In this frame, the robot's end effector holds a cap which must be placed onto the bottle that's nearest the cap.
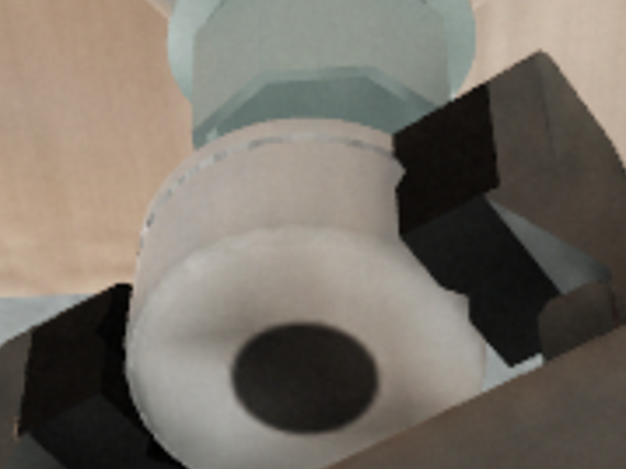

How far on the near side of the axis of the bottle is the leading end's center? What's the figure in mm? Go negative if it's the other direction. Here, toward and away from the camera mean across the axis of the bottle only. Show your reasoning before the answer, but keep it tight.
Leading end at (309, 257), bottle at (325, 162)
Gap along the axis ≈ 9.6 mm
Pushed straight on, it lands at (307, 181)
Its miss has a component of 19.3 px to the far side
Scale that way ≈ 7.15 px/mm
Offset = 19.3 / 7.15 = 2.7 mm
Answer: -2.7
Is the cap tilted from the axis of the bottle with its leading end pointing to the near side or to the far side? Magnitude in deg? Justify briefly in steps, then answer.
If it were straight, the cap would be seen about 49° from end-on
It's seen about 38° from end-on
Its back end leans 49 - 38 = 11° to the near side, so its leading end points to the far side
Answer: 11 degrees to the far side
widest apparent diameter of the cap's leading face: 339 px
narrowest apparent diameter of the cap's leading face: 269 px
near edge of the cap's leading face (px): (306, 114)
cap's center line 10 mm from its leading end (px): (306, 325)
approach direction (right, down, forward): [0.00, -0.77, 0.63]
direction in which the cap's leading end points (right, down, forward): [0.04, -0.63, 0.78]
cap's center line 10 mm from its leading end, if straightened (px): (310, 341)
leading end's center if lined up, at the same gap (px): (327, 237)
